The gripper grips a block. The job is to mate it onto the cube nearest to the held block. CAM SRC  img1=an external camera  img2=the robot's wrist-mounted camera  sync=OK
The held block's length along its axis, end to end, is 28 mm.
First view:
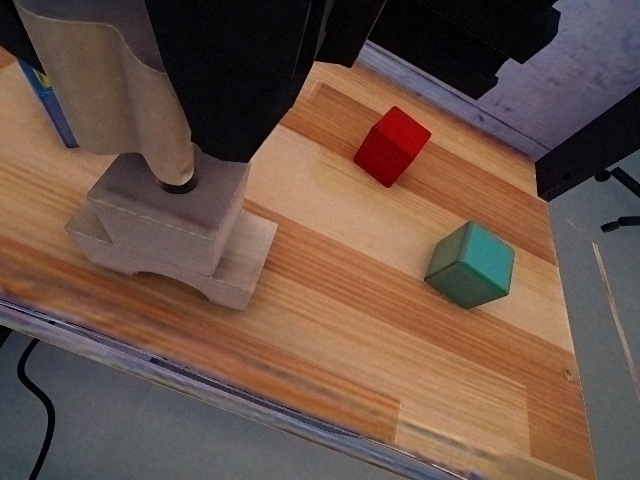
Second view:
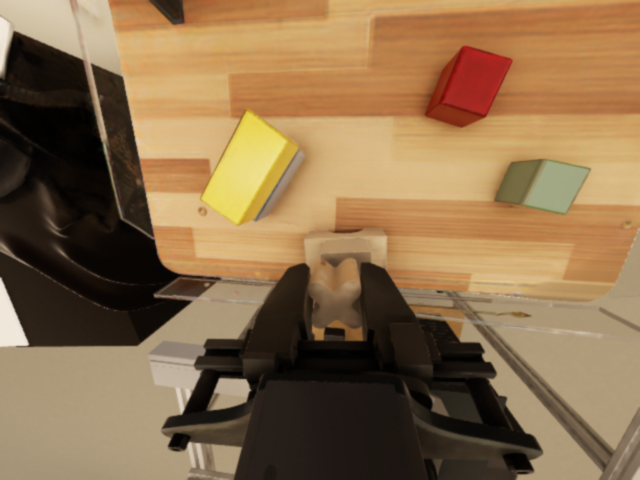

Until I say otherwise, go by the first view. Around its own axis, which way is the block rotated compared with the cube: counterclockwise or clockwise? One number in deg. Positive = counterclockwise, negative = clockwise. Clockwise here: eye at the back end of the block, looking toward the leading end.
0
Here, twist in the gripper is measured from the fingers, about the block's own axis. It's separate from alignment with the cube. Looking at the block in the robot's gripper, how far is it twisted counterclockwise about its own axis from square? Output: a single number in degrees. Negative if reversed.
+2
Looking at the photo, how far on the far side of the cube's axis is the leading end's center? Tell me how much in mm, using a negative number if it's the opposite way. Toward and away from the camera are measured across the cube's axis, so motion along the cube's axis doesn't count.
+5
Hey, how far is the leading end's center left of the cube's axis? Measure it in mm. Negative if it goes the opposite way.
+4
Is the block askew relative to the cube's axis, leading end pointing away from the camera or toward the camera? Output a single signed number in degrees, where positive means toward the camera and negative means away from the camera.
-1
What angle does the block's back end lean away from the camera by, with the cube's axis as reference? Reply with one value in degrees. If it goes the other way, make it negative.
-1
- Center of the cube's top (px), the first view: (178, 174)
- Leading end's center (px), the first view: (155, 132)
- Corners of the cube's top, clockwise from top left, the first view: (147, 116), (253, 159), (213, 241), (81, 195)
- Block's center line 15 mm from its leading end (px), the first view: (147, 76)
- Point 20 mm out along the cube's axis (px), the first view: (172, 113)
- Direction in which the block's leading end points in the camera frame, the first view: [-0.35, 0.44, 0.83]
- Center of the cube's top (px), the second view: (346, 274)
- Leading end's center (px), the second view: (336, 278)
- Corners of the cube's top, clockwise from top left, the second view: (320, 253), (371, 251), (372, 295), (323, 296)
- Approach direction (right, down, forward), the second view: [0.11, -0.27, 0.96]
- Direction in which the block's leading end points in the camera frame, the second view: [0.09, -0.27, 0.96]
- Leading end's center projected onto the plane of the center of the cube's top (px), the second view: (336, 271)
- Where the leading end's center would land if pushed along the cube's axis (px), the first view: (160, 160)
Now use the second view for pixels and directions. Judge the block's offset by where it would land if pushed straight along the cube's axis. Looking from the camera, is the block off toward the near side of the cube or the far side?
Near side
